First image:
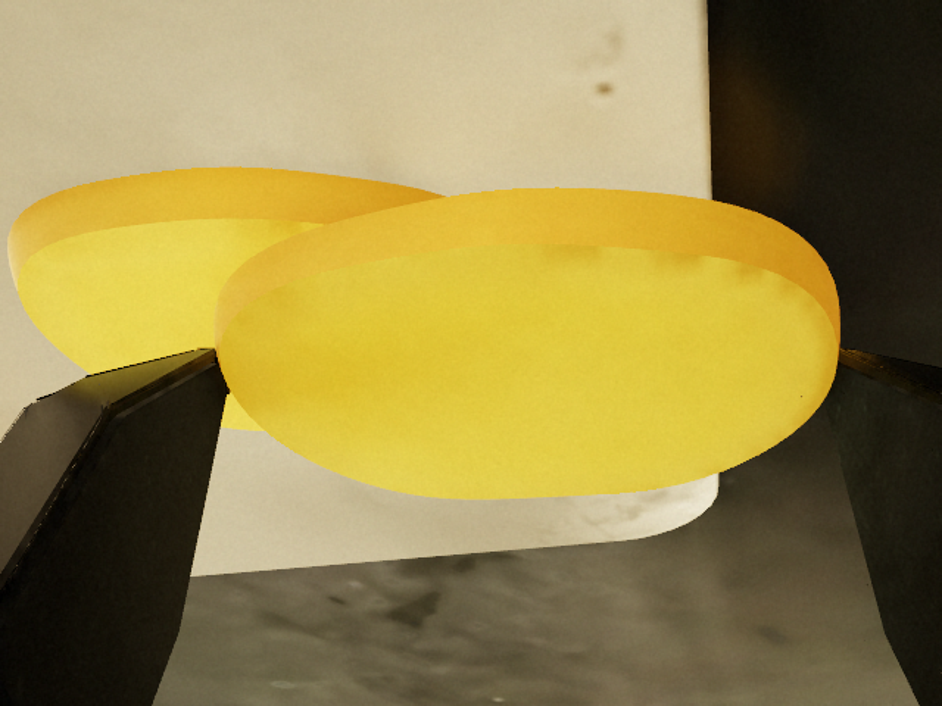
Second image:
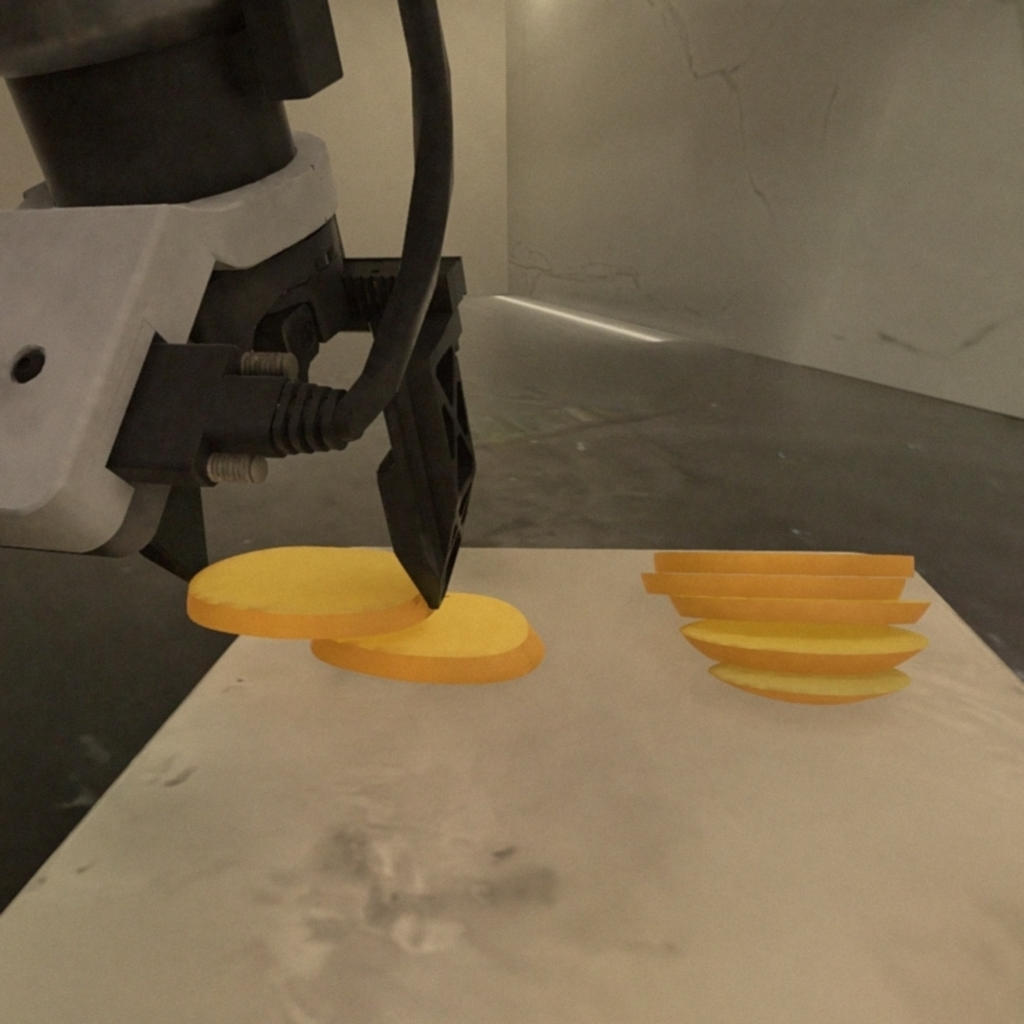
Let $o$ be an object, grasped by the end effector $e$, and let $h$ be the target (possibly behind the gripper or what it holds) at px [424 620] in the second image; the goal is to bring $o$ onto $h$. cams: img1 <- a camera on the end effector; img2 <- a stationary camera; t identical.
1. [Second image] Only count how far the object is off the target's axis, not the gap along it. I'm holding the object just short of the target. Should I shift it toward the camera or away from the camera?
I should shift it toward the camera.
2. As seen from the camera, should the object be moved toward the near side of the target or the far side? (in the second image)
near
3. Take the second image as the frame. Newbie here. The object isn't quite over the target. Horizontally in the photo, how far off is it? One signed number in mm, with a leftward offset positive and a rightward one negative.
+29.4 mm
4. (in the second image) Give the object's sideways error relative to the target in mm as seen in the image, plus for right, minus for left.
-29.4 mm
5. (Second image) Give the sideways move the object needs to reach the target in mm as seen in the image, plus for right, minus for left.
+29.4 mm
